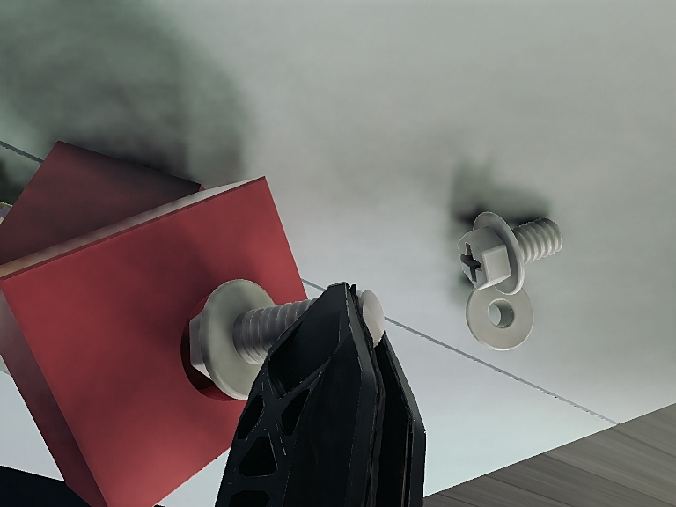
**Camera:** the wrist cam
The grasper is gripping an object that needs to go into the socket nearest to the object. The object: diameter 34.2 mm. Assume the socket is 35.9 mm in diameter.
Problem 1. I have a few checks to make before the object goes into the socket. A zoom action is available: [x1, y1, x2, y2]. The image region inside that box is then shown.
[70, 87, 490, 507]
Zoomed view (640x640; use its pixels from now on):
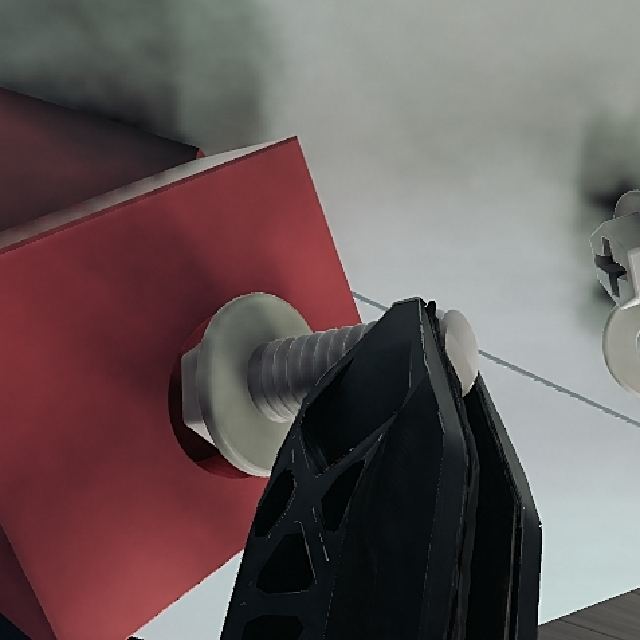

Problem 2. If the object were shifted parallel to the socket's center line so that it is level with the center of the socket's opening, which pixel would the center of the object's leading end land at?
(205, 388)

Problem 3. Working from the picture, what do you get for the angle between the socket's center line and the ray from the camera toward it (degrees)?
32.6°

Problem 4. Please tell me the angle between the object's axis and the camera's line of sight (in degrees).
46.3°

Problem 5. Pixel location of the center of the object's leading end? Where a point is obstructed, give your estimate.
(219, 390)

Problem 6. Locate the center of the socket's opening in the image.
(247, 390)

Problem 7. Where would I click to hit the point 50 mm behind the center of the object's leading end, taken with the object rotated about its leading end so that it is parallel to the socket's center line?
(390, 418)

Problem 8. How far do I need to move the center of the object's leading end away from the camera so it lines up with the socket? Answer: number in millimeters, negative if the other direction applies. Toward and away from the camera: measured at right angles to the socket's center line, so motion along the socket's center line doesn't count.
10.0

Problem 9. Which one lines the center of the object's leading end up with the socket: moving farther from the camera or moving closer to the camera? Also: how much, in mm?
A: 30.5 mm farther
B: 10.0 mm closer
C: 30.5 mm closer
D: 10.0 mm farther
D

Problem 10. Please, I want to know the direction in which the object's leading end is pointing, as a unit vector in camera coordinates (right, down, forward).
[-0.85, 0.20, 0.49]

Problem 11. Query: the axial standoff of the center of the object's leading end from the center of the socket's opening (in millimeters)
5.7 mm

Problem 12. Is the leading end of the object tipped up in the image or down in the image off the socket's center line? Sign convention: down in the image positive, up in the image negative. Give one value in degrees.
13.3

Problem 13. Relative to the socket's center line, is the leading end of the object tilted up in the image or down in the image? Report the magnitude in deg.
down, 13.3°

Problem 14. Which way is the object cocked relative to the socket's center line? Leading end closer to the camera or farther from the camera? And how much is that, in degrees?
closer, 14.0°

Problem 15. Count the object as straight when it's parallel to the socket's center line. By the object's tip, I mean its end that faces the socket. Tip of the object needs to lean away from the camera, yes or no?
Yes
